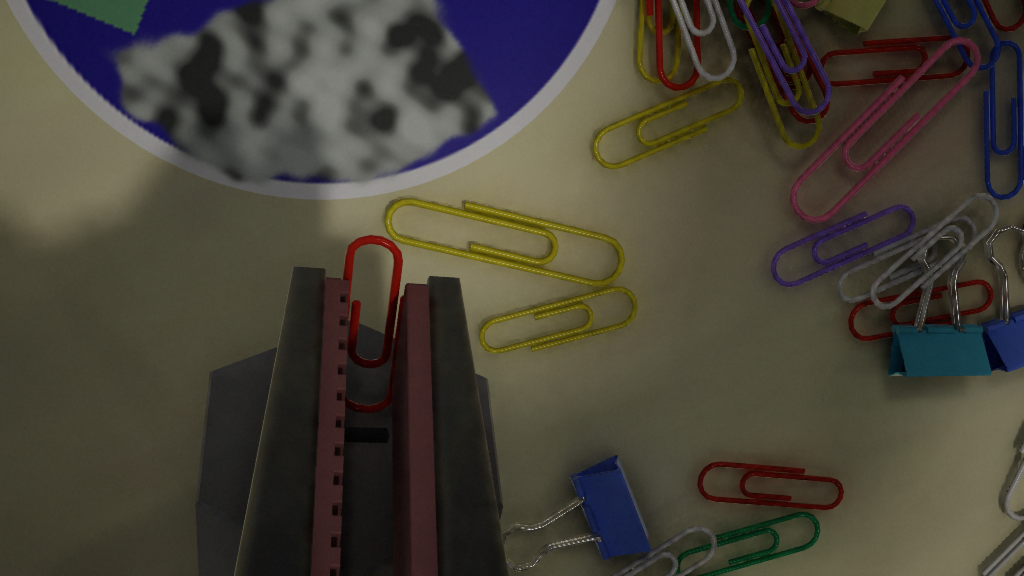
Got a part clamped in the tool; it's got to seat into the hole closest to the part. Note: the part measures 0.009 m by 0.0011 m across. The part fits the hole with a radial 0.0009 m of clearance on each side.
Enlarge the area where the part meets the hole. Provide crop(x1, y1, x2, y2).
crop(240, 230, 480, 470)
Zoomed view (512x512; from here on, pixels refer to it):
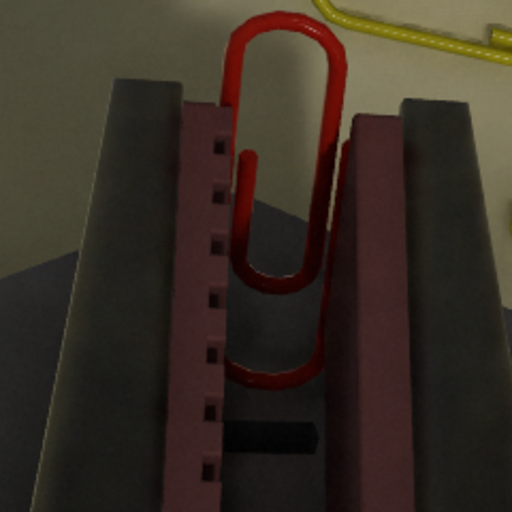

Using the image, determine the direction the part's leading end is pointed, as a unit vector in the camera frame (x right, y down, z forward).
[-0.16, 0.73, 0.67]

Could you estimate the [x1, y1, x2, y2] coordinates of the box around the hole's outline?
[158, 419, 319, 454]

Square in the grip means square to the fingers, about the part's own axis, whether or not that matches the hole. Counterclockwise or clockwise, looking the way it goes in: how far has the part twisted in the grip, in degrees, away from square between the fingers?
clockwise, 6 degrees

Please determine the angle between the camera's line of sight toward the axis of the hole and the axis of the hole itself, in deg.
40°

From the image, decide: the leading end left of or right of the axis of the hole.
right

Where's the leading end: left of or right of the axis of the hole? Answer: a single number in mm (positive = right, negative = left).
+1.1

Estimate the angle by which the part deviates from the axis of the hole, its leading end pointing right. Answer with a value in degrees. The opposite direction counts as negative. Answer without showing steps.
-1

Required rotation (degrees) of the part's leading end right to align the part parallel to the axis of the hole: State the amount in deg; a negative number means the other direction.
+1

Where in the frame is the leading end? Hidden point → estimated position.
(261, 386)

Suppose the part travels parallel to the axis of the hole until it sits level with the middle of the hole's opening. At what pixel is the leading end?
(259, 400)

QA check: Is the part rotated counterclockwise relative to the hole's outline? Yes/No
No

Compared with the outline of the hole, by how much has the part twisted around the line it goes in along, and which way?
Clockwise, 7°.

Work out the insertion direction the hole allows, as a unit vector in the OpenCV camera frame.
[-0.15, 0.73, 0.67]

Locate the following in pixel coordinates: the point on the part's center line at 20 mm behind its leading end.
(284, 177)

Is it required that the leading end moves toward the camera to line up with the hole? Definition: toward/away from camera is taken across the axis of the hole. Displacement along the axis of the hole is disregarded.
yes

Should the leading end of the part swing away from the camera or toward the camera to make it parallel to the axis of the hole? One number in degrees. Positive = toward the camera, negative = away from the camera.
0
